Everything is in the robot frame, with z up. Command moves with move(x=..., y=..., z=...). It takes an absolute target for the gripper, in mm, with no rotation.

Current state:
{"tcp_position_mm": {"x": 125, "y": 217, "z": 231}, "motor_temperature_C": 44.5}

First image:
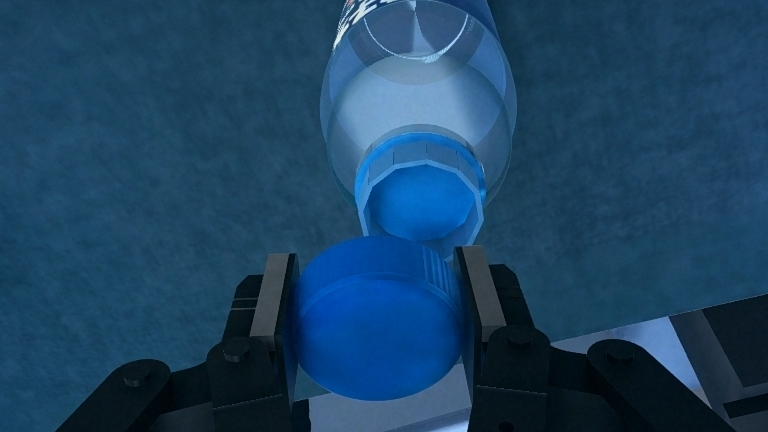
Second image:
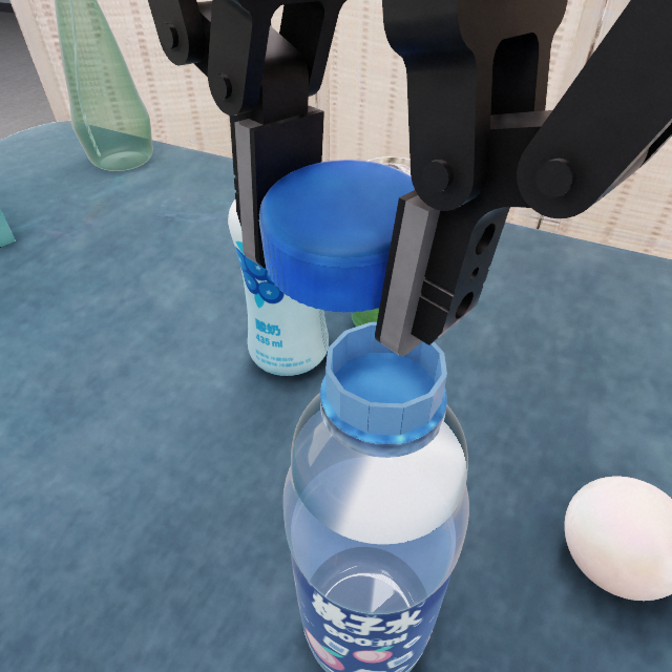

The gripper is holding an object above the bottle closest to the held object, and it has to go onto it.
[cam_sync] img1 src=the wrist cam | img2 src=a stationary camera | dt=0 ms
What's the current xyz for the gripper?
{"x": 125, "y": 217, "z": 231}

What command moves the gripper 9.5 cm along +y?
move(x=125, y=312, z=231)

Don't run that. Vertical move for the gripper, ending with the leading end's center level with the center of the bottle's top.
move(x=125, y=217, z=198)
